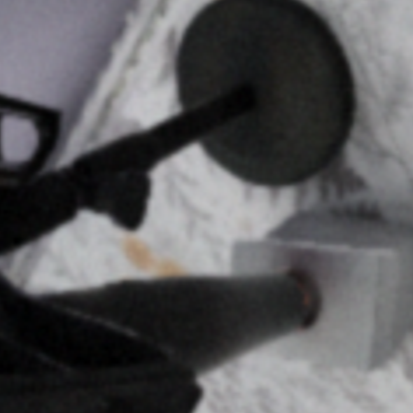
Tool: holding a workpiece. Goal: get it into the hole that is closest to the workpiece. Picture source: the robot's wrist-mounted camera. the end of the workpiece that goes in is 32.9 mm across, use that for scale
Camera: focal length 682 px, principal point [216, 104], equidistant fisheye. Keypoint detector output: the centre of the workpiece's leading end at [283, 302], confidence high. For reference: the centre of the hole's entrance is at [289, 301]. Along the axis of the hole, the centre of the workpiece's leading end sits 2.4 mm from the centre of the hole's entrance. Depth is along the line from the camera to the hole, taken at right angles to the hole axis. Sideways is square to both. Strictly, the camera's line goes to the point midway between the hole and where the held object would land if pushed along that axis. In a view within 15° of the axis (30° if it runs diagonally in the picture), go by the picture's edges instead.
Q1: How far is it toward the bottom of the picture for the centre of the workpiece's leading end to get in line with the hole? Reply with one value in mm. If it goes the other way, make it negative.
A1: -0.1
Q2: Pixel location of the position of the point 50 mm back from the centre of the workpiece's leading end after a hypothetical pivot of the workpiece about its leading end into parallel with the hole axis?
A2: [236, 315]
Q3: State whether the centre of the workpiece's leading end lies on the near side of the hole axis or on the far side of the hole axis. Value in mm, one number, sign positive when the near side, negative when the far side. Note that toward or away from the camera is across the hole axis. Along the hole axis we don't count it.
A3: -2.1
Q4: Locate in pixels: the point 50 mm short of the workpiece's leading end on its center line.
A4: [233, 315]
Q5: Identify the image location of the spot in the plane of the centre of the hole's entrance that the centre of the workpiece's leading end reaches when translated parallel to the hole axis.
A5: [285, 302]
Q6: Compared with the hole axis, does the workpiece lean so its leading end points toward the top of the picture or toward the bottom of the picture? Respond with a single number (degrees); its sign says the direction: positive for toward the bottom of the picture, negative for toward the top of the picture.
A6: 0
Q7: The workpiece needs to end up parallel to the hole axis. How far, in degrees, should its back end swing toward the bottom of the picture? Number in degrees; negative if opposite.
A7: 0
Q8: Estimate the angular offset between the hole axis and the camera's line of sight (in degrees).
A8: 24°
